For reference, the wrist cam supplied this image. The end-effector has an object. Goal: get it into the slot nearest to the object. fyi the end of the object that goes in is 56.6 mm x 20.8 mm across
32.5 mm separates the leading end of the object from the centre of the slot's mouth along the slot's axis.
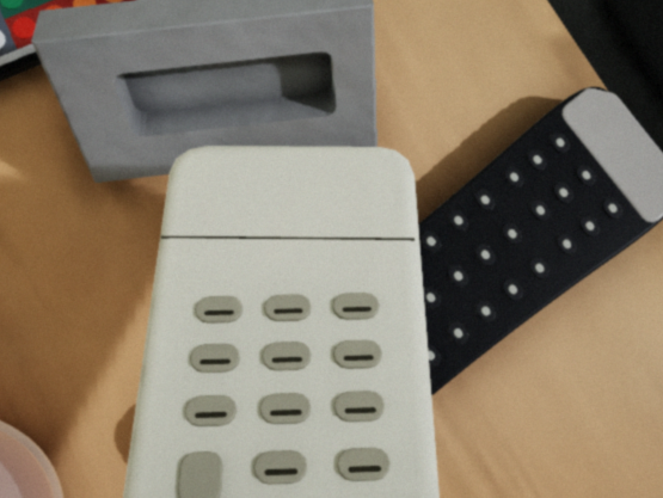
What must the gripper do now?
Tilt the object's back end 5° right and 8° closer to the camera, pivoting on its leading end. Twist it 4° counterclockwise, as seen from its back end. Shift the object 15.6 mm left and 3.7 mm farther from the camera. Then slide it straight in.
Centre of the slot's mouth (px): [229, 95]
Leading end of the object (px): [293, 167]
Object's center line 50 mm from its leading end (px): [288, 359]
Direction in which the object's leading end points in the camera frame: [-0.02, -0.83, 0.56]
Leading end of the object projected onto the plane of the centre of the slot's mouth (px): [285, 83]
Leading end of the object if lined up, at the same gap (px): [230, 181]
